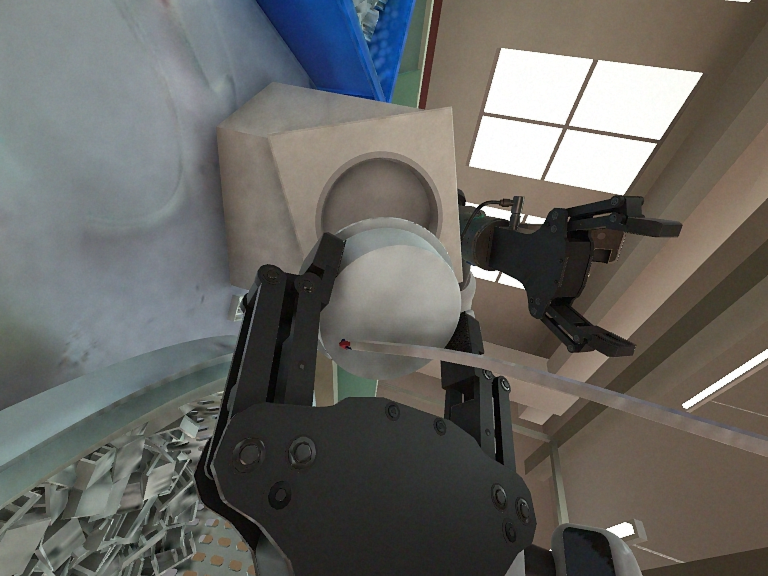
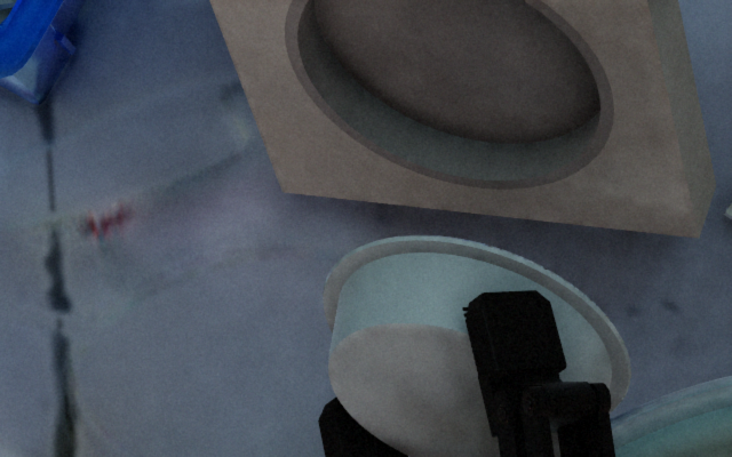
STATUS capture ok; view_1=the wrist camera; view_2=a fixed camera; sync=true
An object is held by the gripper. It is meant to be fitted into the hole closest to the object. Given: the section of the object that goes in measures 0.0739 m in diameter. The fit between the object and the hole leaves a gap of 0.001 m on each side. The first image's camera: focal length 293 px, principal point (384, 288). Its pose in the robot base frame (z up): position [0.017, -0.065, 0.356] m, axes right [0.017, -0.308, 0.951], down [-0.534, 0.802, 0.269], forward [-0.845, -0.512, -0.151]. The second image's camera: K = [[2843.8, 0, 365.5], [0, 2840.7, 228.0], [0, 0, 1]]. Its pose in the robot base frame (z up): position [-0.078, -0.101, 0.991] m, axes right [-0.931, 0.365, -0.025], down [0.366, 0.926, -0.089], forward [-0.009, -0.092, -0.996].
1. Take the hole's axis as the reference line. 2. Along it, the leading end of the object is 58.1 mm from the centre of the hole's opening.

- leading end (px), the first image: (381, 298)
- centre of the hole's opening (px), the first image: (382, 224)
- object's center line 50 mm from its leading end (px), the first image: (425, 361)
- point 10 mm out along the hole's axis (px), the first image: (387, 226)
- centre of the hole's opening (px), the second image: (447, 76)
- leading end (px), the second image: (476, 333)
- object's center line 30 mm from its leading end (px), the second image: (439, 438)
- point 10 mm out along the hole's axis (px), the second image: (434, 106)
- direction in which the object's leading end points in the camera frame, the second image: [0.30, -0.77, 0.56]
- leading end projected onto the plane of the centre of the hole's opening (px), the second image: (547, 145)
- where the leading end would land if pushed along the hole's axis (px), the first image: (355, 264)

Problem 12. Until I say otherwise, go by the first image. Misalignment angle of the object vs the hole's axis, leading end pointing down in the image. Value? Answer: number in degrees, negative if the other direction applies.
-1

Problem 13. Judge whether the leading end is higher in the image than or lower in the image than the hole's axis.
lower

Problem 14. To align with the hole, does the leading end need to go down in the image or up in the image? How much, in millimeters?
up, 25 mm
